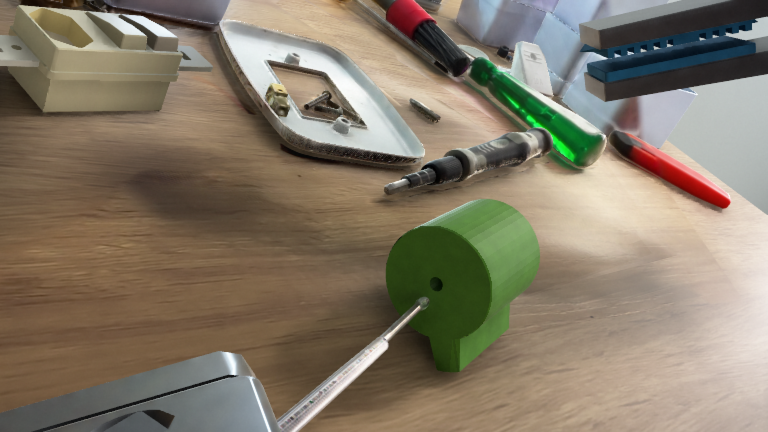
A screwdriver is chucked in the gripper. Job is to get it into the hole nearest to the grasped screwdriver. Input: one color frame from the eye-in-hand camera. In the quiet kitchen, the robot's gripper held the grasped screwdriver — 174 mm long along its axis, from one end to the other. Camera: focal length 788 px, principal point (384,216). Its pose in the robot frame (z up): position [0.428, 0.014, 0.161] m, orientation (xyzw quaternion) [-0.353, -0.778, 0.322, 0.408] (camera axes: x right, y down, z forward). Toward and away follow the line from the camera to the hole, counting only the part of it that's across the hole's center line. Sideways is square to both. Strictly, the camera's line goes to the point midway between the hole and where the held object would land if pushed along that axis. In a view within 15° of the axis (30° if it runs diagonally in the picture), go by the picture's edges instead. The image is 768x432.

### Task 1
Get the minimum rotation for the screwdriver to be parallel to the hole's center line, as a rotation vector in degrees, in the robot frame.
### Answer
[0, -1, -4]
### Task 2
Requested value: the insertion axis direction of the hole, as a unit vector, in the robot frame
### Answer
[-0.99, 0.12, 0.00]
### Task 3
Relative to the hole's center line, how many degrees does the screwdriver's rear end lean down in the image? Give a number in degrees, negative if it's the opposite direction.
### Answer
+5
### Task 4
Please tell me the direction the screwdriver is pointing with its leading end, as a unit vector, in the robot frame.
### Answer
[-1.00, 0.04, 0.02]
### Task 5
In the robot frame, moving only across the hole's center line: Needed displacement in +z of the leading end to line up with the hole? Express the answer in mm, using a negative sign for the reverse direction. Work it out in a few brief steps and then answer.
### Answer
Move down in the image ≈ -2.8 mm, along [0.11, 0.91, -0.39]
Move away from the camera ≈ -7.2 mm, along [-0.05, -0.39, -0.92]
z: -2.8 × -0.39 + -7.2 × -0.92 = 7.7 mm
Answer: +7.7
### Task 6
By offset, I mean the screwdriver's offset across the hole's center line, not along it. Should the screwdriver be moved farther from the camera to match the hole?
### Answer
No
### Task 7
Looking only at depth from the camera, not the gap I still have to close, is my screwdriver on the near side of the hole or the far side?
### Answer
It's on the far side.
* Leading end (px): (425,300)
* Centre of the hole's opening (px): (436,284)
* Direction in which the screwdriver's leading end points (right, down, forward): [0.46, -0.28, 0.84]
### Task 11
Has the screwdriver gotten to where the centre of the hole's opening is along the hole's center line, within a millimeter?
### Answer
Yes
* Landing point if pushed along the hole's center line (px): (425,300)
